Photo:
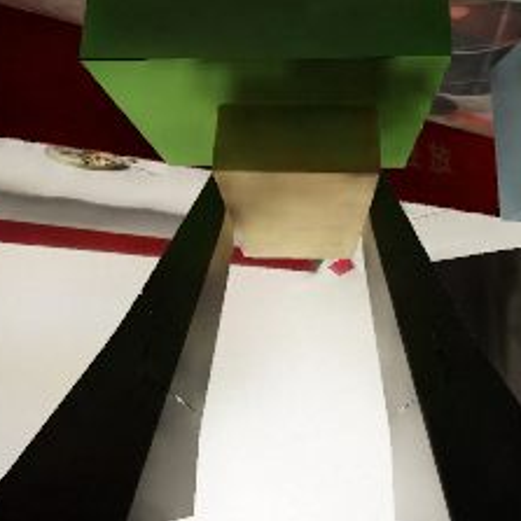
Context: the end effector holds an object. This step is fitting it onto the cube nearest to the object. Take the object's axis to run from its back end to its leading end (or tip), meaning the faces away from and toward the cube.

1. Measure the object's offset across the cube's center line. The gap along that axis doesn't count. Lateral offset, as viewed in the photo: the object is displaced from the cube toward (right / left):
Right

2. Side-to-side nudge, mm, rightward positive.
-5 mm

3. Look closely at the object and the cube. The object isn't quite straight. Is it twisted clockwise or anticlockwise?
clockwise

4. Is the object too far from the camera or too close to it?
Too far from the camera, by 14 mm.

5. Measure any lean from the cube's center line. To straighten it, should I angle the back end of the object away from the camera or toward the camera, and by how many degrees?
Away from the camera, 5 degrees
